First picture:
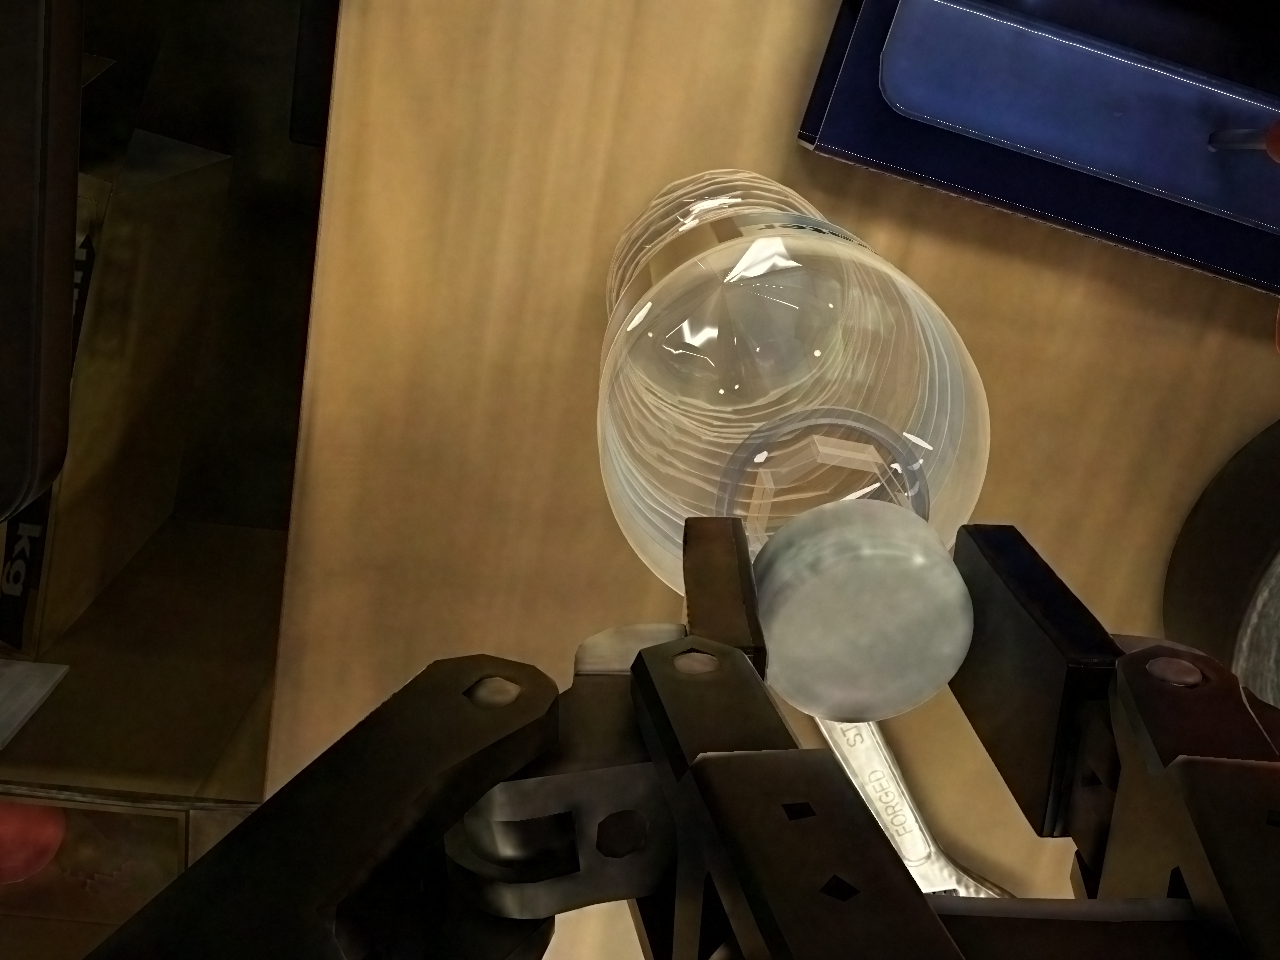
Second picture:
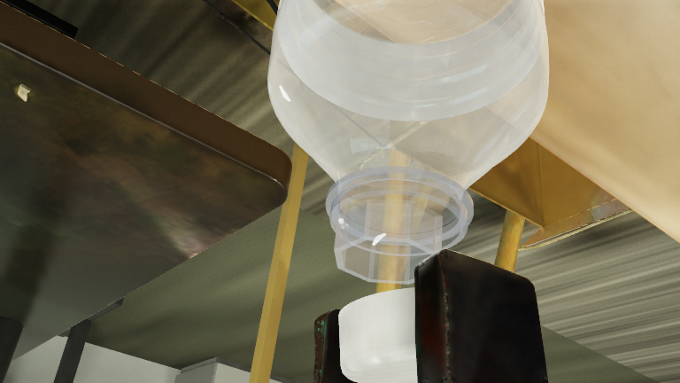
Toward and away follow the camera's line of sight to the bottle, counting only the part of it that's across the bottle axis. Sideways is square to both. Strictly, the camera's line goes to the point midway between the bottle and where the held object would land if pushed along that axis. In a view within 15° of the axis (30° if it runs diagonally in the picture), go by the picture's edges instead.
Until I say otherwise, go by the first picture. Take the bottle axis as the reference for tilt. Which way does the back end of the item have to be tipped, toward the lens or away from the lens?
Toward the lens
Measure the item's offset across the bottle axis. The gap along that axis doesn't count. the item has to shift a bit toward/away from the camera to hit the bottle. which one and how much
toward, 5 mm
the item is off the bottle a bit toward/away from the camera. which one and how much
away, 5 mm
